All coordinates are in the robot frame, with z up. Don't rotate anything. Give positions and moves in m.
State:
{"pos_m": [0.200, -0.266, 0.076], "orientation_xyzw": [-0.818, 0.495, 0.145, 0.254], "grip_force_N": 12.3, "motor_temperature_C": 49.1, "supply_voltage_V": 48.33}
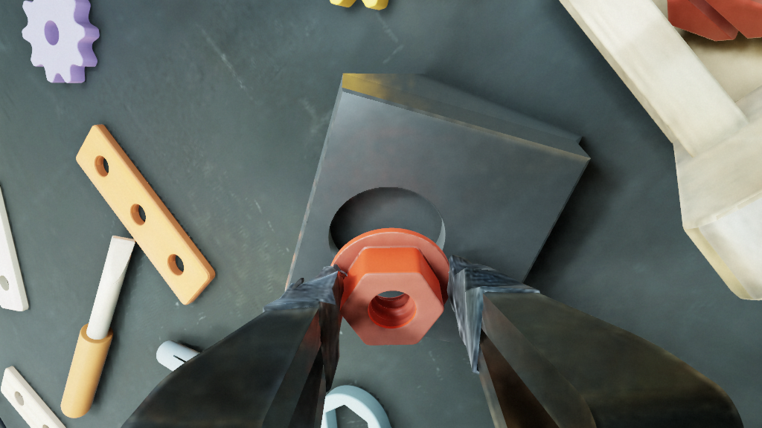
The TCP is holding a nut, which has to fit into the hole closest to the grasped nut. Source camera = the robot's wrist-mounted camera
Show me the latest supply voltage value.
48.33 V
